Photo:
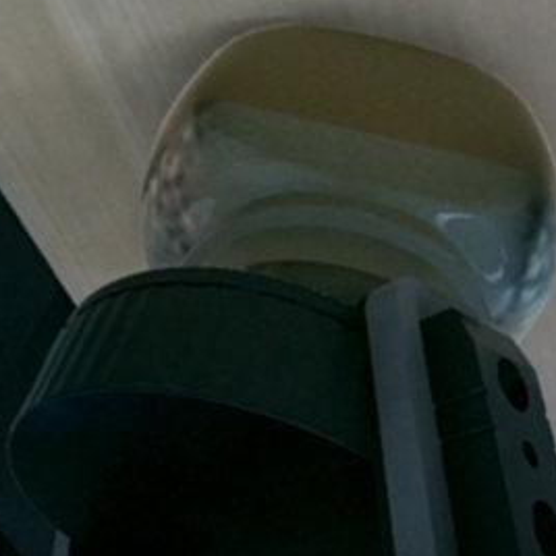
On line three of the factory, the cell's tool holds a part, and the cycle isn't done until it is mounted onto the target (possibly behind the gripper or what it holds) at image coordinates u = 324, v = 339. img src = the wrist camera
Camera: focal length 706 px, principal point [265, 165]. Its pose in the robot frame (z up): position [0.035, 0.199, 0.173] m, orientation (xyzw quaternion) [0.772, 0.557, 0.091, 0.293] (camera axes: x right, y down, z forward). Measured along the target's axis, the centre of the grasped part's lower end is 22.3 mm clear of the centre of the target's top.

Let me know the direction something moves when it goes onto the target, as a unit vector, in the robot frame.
[0.00, 0.00, -1.00]
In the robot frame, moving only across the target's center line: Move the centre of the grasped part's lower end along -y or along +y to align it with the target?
+y
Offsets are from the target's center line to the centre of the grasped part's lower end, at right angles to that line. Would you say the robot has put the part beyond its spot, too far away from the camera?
No
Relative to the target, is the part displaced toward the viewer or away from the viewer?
Toward the viewer
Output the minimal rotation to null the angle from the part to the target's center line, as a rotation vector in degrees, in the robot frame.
[-3, -4, 0]
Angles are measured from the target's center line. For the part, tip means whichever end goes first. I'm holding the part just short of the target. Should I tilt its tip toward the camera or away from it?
Away from the camera.
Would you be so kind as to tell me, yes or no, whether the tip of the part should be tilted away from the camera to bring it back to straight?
Yes
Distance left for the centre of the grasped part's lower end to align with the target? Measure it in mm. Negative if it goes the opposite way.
-10.9
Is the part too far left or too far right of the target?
left
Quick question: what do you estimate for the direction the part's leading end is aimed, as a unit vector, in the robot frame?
[-0.06, 0.05, -1.00]
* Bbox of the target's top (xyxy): [168, 208, 495, 441]
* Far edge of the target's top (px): [302, 435]
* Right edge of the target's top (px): [488, 375]
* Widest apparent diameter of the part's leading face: 399 px
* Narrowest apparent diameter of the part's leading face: 220 px
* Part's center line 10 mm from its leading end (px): [233, 460]
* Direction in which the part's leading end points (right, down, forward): [0.21, -0.62, 0.76]
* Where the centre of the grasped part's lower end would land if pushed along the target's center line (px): [272, 305]
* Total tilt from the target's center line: 5 degrees
